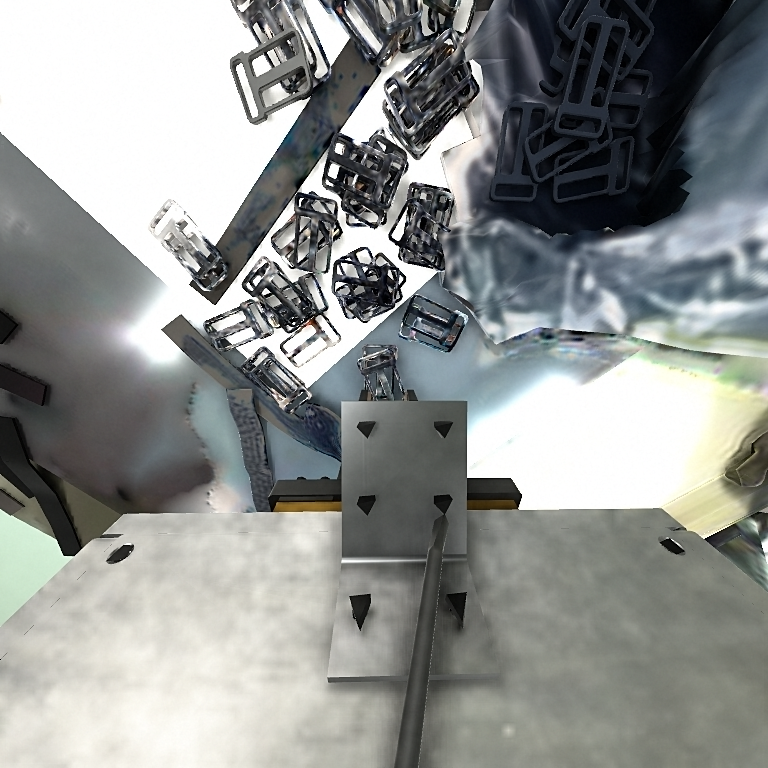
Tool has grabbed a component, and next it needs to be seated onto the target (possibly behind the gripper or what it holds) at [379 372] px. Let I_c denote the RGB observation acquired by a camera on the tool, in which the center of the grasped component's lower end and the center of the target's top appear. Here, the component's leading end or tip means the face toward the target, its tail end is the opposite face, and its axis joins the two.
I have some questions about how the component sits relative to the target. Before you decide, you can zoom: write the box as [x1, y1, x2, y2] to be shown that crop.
[310, 300, 440, 430]
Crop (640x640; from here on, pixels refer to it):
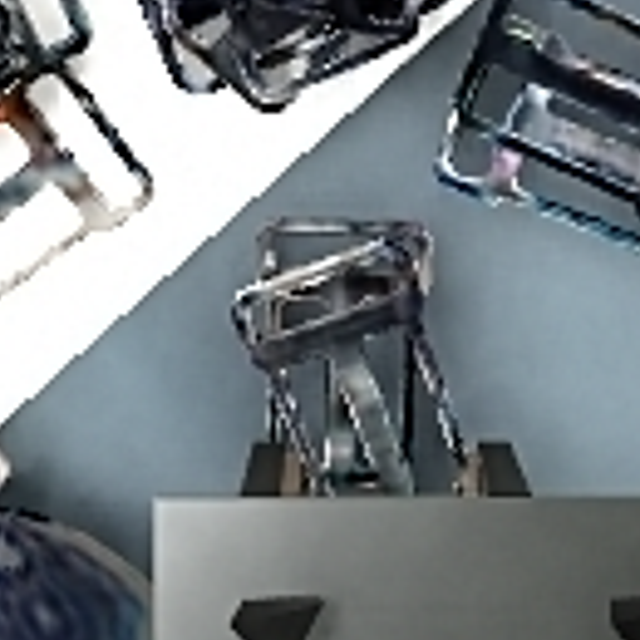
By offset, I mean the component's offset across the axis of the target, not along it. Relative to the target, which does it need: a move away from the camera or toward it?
toward
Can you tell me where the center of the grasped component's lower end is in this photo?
[365, 398]
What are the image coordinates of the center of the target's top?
[341, 358]
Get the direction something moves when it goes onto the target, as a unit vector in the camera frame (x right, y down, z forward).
[-0.03, -0.33, 0.94]
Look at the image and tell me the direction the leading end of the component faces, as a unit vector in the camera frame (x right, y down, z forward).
[-0.02, -0.36, 0.93]
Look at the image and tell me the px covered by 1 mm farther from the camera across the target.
7.4
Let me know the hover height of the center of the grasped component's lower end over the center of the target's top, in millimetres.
10 mm
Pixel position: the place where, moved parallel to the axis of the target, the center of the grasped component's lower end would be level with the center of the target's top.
[363, 373]
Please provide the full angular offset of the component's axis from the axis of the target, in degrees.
1 degree
